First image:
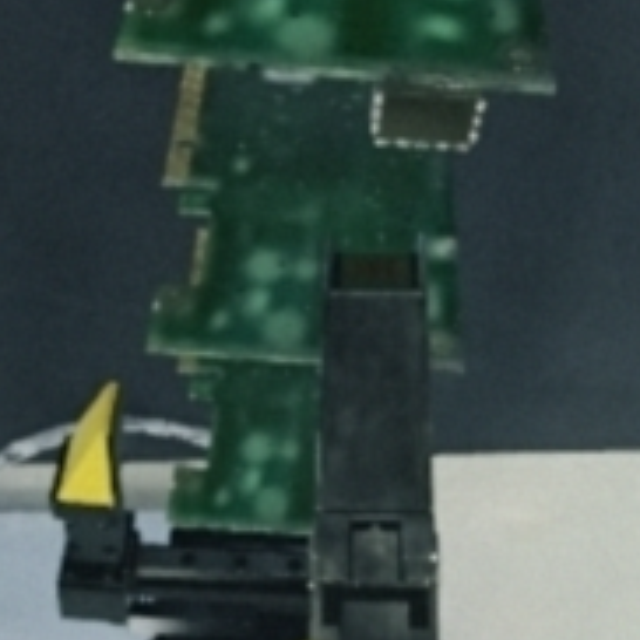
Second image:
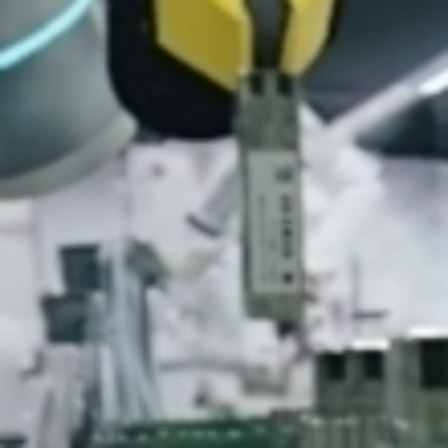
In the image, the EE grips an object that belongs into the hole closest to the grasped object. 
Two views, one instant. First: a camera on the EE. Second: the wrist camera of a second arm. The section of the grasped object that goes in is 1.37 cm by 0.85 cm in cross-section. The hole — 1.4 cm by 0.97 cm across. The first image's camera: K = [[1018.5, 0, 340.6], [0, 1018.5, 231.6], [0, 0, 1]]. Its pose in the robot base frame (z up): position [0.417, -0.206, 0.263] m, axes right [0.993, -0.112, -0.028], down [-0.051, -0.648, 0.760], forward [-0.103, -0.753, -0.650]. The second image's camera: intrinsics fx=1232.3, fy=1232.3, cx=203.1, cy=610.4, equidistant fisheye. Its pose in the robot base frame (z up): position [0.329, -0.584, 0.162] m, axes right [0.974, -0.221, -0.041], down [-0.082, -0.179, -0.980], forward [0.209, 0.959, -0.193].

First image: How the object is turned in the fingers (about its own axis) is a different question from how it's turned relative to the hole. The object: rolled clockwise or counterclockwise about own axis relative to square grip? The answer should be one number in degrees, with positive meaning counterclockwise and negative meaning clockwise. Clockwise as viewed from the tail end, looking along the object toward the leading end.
3
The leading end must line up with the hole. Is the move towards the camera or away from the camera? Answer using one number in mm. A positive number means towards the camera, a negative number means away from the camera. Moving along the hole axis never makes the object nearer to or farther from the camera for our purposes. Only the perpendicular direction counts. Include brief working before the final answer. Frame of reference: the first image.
The first image: leading end at (375, 247), hole at (426, 119)
The second image: leading end at (272, 320), hole at (302, 406)
Let g be the gap along the axis, d the offset away from the first image's camera, and s the offset to the right in the first image
s ≈ -7.5 mm
In the first image it looks 17.2 mm out along the axis: 0.68 g + 0.73 d + 0.03 s = 17.2
In the second image it looks 19.7 mm out along the axis: 1.0 g - 0.03 d + 0.01 s = 19.7
Solving: g = 19.9 mm, d = 5.3 mm
Answer: 5.3
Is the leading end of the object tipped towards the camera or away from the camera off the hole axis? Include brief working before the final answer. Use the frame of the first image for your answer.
If it were straight, the object would be seen about 50° from end-on
It's seen about 53° from end-on
Its tail end leans 53 - 50 = 3° away from the camera, so its leading end points towards the camera
Answer: Towards
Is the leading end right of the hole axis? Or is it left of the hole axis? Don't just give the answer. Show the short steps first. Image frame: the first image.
Leading end at (375, 247), hole at (426, 119)
Gap along the axis ≈ 19.9 mm
Pushed straight in, it lands at (376, 145)
Its miss has a component of 50.6 px left
Scale that way ≈ 6.74 px/mm
Offset = 50.6 / 6.74 = 7.5 mm
Answer: Left
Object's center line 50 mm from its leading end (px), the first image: (375, 618)
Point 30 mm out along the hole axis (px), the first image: (433, 281)
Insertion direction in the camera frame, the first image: [0.03, -0.76, 0.65]
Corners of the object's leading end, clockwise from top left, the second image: (239, 321), (298, 320), (306, 320), (246, 321)
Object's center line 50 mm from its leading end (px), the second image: (267, 103)
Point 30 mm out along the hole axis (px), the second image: (297, 278)
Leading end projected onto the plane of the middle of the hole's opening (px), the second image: (276, 408)
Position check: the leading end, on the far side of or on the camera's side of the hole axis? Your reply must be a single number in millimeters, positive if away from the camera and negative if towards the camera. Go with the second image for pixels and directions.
-6.7
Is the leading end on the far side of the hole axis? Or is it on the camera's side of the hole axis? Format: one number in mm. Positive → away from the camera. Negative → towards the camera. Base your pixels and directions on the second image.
-6.7
